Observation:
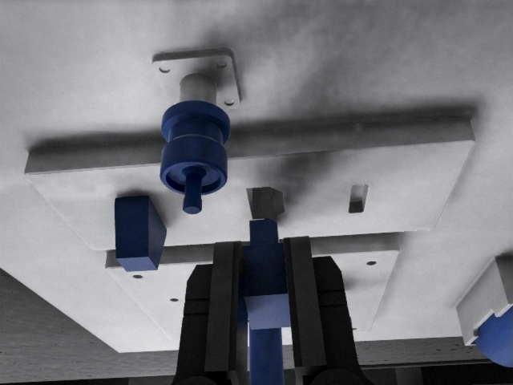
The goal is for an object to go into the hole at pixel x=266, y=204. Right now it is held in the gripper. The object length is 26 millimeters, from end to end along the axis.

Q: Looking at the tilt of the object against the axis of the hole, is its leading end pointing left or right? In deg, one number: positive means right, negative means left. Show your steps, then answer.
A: Leading end at (265,234)
20 mm back along its center line: (268,293)
If it were straight, that would be at (267,297)
The difference has a component of 0.7 px right
At about 3.5 px/mm, that's 0.7 / 3.5 = 0.2 mm
Its tail end leans asin(0.2 / 20) = 1° that way, so its leading end points left
=> -1
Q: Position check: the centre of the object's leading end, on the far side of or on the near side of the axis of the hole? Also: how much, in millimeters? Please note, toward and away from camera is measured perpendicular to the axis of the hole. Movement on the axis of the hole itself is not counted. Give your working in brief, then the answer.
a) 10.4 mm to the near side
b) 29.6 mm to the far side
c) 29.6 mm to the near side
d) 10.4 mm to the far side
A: Leading end at (265,234), hole at (266,204)
Gap along the axis ≈ 4.9 mm
Pushed straight in, it lands at (264,220)
Its miss has a component of 16.3 px to the far side
Scale that way ≈ 1.57 px/mm
Offset = 16.3 / 1.57 = 10.4 mm
=> d
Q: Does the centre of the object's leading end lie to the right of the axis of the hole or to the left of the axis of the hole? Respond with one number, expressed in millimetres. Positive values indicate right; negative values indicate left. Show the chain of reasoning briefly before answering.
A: Leading end at (265,234), hole at (266,204)
Gap along the axis ≈ 4.9 mm
Pushed straight in, it lands at (264,220)
Its miss has a component of 1.9 px left
Scale that way ≈ 3.28 px/mm
Offset = 1.9 / 3.28 = 0.6 mm
=> -0.6
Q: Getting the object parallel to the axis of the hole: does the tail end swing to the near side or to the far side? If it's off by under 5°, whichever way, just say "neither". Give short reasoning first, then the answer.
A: If it were straight, the object would be seen about 64° from end-on
It's seen about 56° from end-on
Its tail end leans 64 - 56 = 8° to the near side, so its leading end points to the far side
=> Far side
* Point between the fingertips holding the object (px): (265,280)
